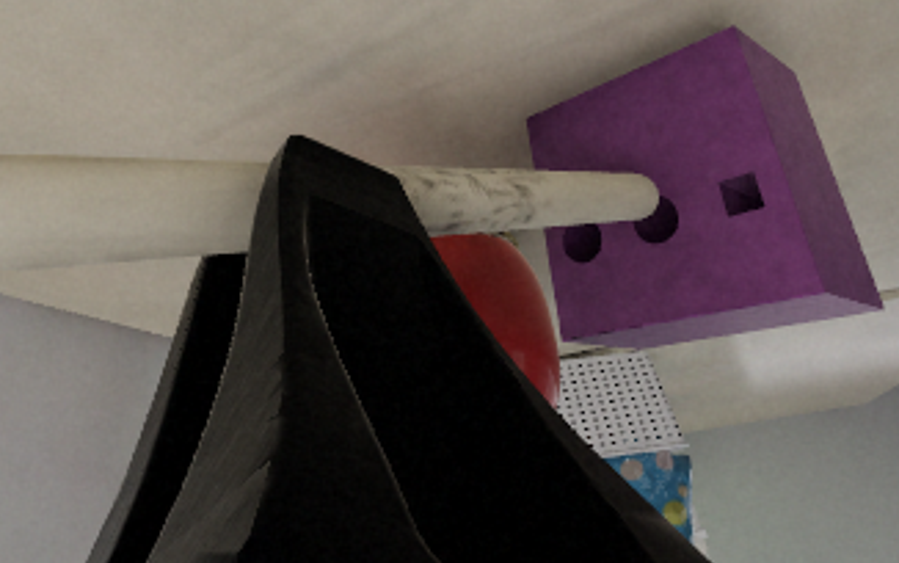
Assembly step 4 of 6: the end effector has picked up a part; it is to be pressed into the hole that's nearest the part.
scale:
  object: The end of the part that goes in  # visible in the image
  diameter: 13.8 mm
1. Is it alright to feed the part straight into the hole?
No. Tilt the part's back end 9° toward the top of the picture and 9° away from the viewer, pivoting on its leading end. Shift the part 5 mm toward the bottom of the picture and 2 mm away from the viewer. Then slide it straight in.
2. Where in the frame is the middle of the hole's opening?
(655, 219)
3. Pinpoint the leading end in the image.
(639, 196)
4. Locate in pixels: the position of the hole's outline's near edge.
(677, 227)
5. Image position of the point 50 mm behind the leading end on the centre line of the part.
(557, 198)
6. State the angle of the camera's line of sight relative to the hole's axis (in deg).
30°
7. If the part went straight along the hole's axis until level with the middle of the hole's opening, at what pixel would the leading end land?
(666, 206)
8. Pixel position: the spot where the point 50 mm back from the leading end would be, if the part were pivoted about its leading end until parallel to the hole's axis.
(539, 160)
